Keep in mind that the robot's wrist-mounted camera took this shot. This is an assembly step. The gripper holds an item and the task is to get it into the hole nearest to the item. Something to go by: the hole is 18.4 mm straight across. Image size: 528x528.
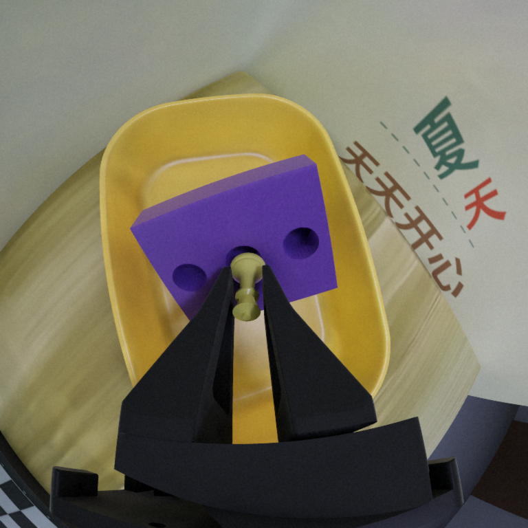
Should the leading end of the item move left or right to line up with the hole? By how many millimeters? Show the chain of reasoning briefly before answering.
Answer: Leading end at (247, 266), hole at (243, 261)
Gap along the axis ≈ 1.9 mm
Pushed straight in, it lands at (247, 264)
Its miss has a component of 4.0 px right
Scale that way ≈ 2.0 px/mm
Offset = 4.0 / 2.0 = 2.0 mm
Answer: Left, 2.0 mm
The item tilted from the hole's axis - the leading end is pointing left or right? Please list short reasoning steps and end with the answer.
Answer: Leading end at (247, 266)
30 mm back along its center line: (248, 310)
If it were straight, that would be at (252, 309)
The difference has a component of 4.5 px left
At about 2.46 px/mm, that's 4.5 / 2.46 = 1.8 mm
Its back end leans asin(1.8 / 30) = 3° that way, so its leading end points right
Answer: Right
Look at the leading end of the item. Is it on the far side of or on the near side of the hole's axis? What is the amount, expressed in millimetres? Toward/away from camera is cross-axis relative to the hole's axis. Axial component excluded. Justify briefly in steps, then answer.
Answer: Leading end at (247, 266), hole at (243, 261)
Gap along the axis ≈ 1.9 mm
Pushed straight in, it lands at (247, 264)
Its miss has a component of 3.1 px to the far side
Scale that way ≈ 1.64 px/mm
Offset = 3.1 / 1.64 = 1.9 mm
Answer: Far side, 1.9 mm
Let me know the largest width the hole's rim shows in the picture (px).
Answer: 37 px
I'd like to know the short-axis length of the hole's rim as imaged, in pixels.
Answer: 30 px
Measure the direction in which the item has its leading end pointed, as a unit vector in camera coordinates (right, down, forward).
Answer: [-0.05, -0.59, 0.81]
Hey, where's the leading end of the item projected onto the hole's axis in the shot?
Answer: (243, 263)
